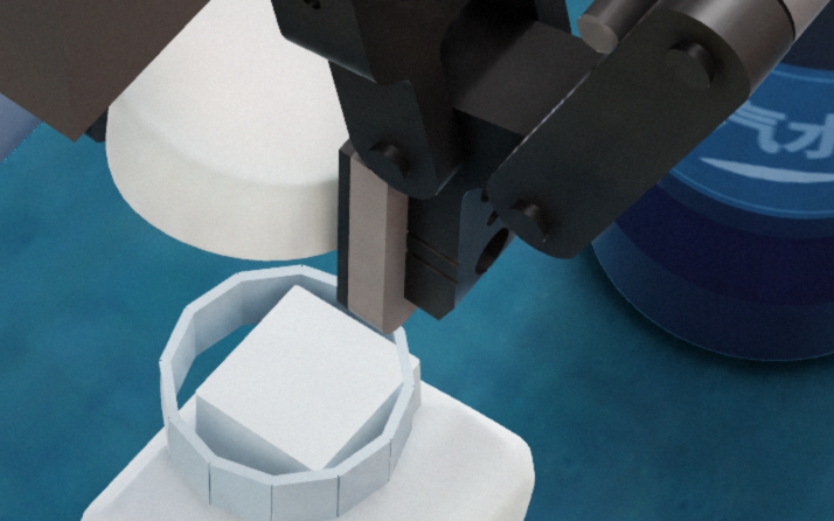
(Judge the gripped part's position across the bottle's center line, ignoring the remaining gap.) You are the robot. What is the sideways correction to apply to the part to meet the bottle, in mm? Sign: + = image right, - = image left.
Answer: +3.6 mm
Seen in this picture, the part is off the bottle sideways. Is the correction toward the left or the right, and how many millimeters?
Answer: Toward the right, 3.6 mm
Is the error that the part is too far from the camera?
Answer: Yes
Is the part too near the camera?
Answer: No
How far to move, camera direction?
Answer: 5.0 mm toward the camera.
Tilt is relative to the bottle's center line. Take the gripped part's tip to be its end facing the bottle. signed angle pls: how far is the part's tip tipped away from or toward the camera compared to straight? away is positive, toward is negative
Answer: -6.9°
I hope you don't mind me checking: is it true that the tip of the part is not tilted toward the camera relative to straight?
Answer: No
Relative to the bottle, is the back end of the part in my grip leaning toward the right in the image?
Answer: Yes
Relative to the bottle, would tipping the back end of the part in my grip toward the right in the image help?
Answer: No
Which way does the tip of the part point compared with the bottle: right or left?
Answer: Left
